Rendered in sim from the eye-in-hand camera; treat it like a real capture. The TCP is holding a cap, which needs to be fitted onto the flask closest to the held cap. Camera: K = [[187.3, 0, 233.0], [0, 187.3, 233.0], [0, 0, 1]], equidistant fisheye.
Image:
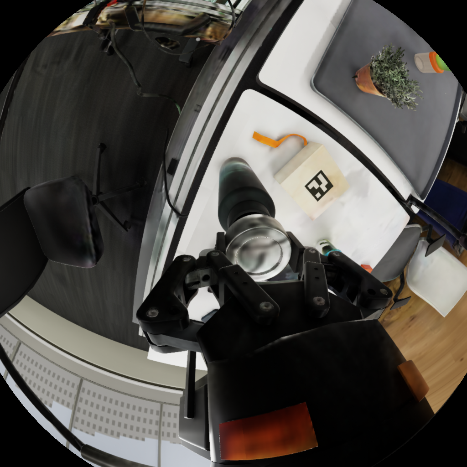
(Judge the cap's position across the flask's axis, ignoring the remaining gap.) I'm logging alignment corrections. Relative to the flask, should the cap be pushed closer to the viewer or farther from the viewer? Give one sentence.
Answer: It should be pushed farther from the viewer.
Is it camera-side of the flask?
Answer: Yes.
